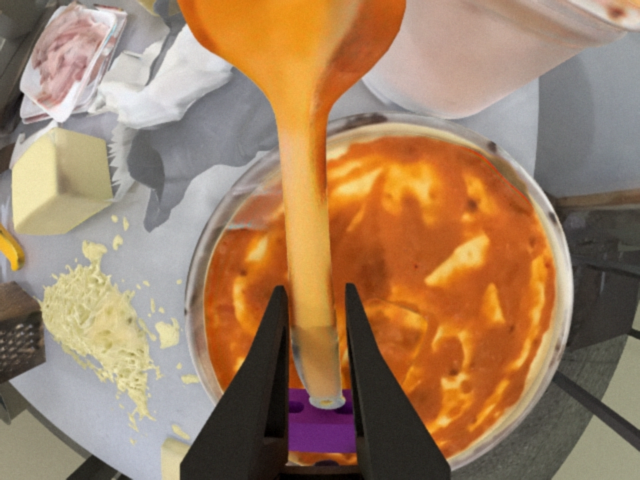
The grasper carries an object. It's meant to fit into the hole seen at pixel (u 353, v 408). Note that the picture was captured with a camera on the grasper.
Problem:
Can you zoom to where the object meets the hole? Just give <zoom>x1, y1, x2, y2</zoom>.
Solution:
<zoom>270, 270, 420, 420</zoom>
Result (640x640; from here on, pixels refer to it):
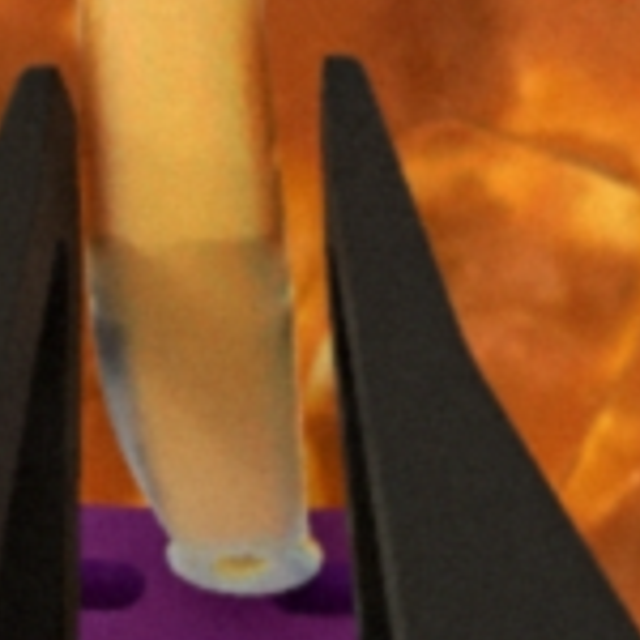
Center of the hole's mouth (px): (356, 589)
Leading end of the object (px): (249, 586)
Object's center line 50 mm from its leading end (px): (221, 418)
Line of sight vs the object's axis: 24 degrees
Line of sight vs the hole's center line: 33 degrees
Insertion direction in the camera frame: [0.08, 0.91, 0.41]
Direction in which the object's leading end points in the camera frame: [0.09, 0.84, 0.54]
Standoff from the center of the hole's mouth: 2.8 mm
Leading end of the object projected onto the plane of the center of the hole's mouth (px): (250, 595)
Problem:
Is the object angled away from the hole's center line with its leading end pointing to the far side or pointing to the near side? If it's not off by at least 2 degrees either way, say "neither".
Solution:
Far side
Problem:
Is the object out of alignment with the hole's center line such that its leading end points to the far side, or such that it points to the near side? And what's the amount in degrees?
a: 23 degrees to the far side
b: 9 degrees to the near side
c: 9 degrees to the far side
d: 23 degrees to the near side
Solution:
c
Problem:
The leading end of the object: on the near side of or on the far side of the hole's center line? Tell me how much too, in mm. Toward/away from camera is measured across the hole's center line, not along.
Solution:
Far side, 0.2 mm
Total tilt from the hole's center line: 9 degrees
